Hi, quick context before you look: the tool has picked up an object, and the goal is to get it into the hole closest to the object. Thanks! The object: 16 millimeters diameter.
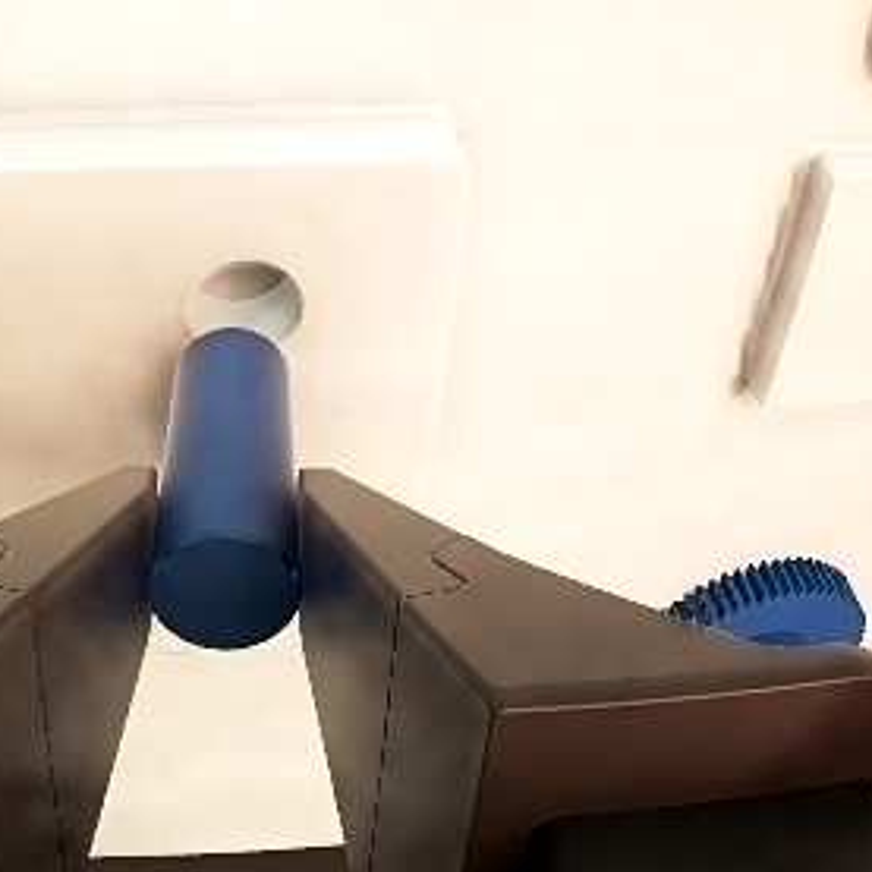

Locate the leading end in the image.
(232, 377)
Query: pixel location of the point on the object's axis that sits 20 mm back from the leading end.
(229, 451)
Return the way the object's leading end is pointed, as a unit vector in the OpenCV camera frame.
[0.02, -0.35, 0.94]
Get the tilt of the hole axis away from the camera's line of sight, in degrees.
37
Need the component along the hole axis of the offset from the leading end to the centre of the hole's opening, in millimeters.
9.1
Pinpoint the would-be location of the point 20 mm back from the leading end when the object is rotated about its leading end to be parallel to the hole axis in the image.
(243, 477)
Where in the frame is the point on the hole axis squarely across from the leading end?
(250, 348)
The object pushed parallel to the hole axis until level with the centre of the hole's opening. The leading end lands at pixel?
(228, 338)
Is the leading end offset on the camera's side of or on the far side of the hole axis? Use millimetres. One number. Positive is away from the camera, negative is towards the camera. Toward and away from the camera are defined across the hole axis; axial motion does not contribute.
4.8
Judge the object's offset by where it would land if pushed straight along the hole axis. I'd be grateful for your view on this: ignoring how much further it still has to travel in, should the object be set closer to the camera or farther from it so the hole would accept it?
closer
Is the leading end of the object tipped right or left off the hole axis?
right
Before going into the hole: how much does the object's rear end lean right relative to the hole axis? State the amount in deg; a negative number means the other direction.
-4
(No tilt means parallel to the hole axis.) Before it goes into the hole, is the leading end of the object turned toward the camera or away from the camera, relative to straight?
away
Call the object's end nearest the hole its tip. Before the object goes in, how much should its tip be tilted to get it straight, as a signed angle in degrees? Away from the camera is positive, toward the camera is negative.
-12°
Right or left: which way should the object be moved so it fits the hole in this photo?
right
